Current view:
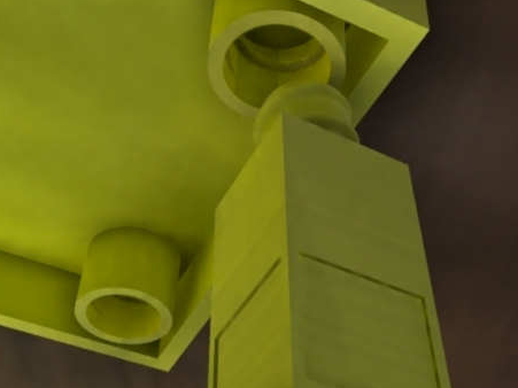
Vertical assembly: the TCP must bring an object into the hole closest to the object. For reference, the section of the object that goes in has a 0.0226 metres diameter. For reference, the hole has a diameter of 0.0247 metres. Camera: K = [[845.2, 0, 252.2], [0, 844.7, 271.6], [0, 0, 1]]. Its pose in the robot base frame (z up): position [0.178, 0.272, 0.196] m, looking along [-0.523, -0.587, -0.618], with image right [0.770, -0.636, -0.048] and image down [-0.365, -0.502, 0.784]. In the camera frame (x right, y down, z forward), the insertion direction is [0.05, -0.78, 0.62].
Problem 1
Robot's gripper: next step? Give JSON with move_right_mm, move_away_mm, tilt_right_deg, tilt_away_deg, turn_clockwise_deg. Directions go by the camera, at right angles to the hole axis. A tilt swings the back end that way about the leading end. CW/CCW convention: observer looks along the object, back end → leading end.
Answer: {"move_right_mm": -6.9, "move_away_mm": -7.2, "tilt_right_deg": -3, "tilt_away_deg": 4, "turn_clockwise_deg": 0}

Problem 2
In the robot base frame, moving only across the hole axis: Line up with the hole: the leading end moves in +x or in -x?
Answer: -x

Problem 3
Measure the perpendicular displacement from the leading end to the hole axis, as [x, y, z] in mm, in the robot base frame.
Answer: [-0.9, 9.9, 0.0]

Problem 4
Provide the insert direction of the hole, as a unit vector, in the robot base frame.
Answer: [0.00, 0.00, -1.00]

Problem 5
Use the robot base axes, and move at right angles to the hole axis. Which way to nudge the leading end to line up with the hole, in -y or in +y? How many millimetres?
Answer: +y, 9.9 mm

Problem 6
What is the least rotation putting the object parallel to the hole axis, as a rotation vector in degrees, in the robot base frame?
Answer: [1, -5, 0]
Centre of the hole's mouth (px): [276, 69]
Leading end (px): [304, 114]
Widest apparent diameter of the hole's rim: 108 px
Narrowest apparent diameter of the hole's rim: 87 px
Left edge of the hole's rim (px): [222, 68]
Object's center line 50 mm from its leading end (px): [316, 274]
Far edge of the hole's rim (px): [275, 111]
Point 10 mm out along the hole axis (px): [274, 98]
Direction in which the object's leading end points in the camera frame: [0.00, -0.74, 0.68]
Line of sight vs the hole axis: 38 degrees
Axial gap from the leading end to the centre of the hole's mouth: 7.0 mm
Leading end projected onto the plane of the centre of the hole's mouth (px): [305, 94]
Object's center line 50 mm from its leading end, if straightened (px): [302, 286]
